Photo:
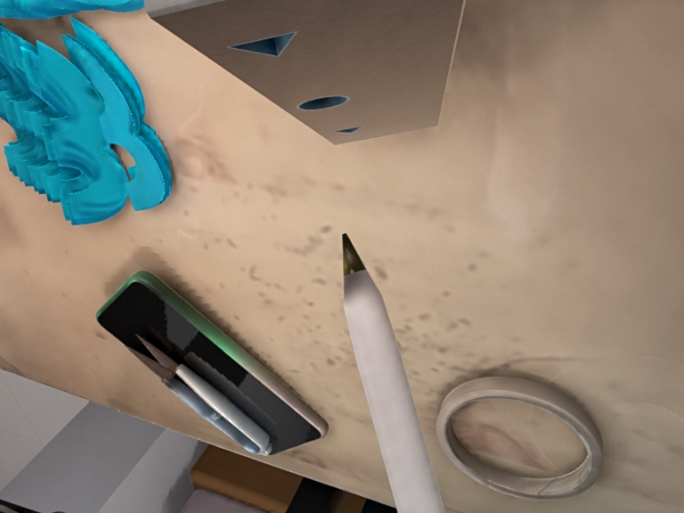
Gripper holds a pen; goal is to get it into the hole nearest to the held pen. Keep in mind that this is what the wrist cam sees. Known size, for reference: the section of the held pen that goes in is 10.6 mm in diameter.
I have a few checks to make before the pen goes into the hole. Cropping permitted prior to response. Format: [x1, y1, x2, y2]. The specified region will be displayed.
[190, 20, 590, 420]
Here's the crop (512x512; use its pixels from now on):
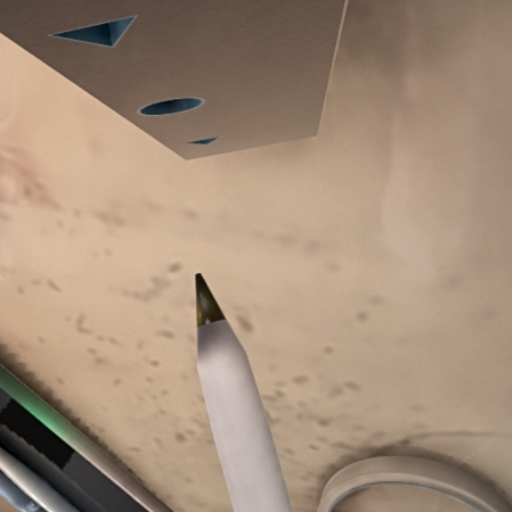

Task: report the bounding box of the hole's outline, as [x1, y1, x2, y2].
[139, 98, 202, 115]

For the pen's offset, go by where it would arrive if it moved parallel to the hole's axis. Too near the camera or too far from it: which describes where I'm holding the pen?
Too far from it.

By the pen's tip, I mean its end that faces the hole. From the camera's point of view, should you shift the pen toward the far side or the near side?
The near side

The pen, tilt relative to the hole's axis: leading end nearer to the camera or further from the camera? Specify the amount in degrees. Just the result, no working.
Further, 9 degrees

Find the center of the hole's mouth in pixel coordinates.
[170, 106]

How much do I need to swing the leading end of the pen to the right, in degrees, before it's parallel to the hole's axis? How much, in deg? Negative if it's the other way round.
+6

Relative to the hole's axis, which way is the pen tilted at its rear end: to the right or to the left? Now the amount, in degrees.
Right, 6 degrees

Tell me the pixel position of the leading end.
[197, 273]

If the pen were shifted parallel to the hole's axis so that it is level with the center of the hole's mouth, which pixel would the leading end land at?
[170, 108]

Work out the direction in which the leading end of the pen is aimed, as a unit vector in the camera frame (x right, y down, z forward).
[-0.27, -0.96, 0.08]

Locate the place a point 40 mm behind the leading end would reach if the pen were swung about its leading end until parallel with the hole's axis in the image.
[231, 476]

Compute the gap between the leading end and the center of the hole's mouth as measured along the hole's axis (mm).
31 mm

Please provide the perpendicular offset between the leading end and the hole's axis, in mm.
2 mm
